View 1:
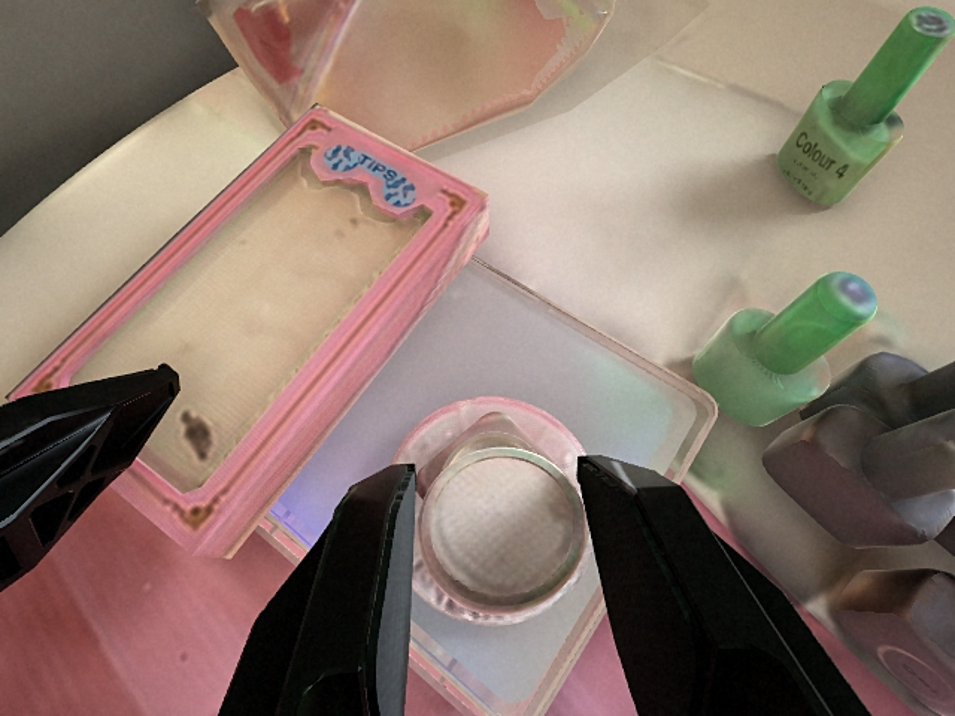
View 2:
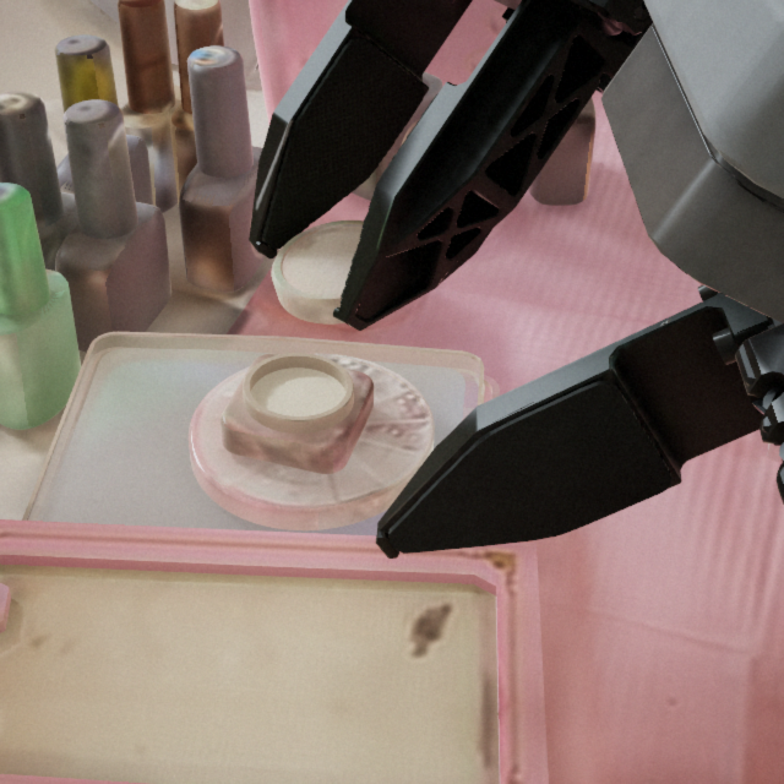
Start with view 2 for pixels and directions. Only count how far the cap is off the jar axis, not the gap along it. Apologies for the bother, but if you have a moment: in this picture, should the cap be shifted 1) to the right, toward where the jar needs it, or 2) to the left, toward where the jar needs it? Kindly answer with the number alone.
2
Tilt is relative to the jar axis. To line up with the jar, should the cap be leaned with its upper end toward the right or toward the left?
Its upper end should be leaned toward the right.
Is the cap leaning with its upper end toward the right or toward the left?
Its upper end is leaning toward the left.
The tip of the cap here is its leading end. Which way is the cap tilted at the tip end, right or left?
Right
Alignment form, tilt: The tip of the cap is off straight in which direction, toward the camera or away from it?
The tip is off straight by 3° away from the camera.
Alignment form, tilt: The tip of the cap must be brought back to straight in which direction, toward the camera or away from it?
The tip must be brought back 3° toward the camera.
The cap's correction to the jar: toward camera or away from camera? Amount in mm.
Toward camera, 7.8 mm.
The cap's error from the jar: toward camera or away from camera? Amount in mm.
Away from camera, 7.8 mm.
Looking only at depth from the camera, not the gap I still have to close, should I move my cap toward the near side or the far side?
Toward the near side.
